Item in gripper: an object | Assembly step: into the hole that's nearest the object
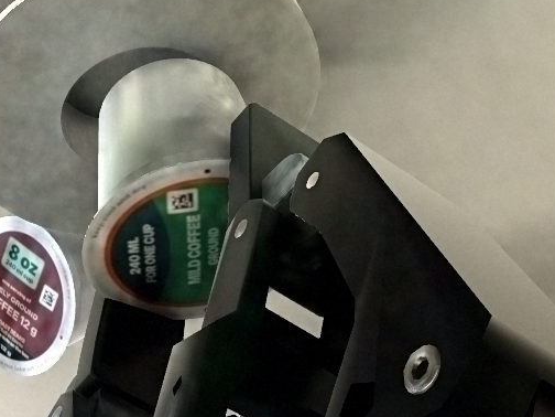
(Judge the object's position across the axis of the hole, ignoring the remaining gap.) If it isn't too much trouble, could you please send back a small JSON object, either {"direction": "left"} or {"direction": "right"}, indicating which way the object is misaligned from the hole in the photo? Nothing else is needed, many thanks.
{"direction": "right"}
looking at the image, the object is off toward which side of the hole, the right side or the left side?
the right side
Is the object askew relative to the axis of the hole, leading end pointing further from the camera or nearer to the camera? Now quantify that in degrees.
further, 2 deg
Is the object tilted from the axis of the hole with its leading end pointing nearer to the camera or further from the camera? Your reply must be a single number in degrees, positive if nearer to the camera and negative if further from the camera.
-2
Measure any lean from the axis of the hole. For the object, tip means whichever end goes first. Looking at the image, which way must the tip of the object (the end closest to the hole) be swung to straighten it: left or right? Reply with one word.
left
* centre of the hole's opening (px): (143, 112)
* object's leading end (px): (169, 111)
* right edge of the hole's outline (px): (221, 89)
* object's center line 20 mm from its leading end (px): (182, 166)
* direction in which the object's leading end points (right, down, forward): [-0.16, -0.62, 0.77]
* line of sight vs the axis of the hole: 43 deg
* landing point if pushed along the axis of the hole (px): (168, 106)
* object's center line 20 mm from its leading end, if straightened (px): (187, 167)
